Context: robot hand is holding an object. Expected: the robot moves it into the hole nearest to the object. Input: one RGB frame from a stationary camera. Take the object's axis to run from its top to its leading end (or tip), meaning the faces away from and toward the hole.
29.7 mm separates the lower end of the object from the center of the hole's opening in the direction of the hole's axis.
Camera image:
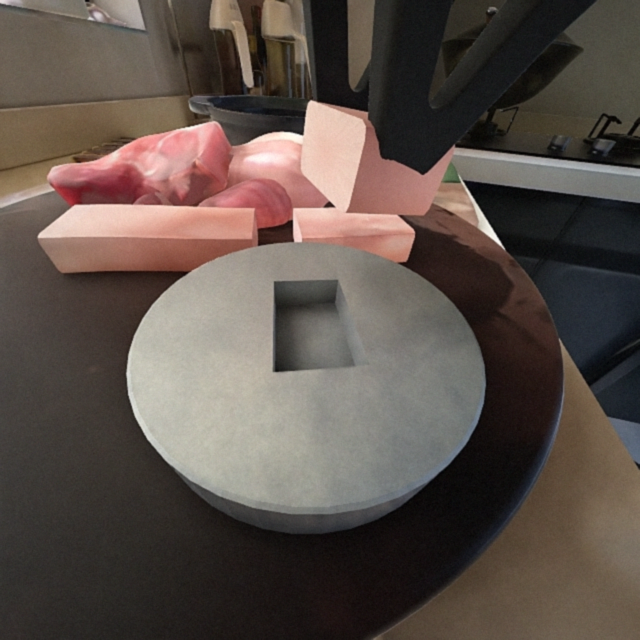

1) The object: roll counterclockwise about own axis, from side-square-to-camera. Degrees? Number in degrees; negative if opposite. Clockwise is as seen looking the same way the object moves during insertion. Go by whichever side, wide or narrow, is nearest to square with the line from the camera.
+31

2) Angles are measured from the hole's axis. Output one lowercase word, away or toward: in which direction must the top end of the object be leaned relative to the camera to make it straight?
toward

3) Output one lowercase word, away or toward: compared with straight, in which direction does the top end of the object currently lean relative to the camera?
away

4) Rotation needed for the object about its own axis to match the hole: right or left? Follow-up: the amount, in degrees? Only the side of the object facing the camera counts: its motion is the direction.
left, 13 degrees

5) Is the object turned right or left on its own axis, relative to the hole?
right

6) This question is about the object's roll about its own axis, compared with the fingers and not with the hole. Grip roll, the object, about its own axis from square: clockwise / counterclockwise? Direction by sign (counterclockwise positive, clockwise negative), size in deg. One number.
+1

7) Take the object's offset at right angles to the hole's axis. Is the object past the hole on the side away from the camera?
Yes

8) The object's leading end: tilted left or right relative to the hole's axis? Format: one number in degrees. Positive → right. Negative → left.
-6

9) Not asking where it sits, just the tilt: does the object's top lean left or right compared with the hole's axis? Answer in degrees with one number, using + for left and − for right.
-6

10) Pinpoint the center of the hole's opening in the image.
(313, 317)

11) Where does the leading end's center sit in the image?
(354, 192)

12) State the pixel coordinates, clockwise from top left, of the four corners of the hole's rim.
(271, 281), (340, 279), (369, 365), (272, 372)

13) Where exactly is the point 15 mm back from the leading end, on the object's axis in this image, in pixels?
(368, 134)

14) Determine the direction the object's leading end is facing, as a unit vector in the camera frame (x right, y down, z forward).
[-0.17, 0.74, 0.65]

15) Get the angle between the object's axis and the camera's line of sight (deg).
76 degrees

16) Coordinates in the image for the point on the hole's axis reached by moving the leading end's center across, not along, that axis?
(318, 225)

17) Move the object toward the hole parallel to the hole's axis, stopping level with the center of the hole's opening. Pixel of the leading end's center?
(342, 274)

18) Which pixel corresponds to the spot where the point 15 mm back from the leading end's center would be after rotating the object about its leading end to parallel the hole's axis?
(363, 134)
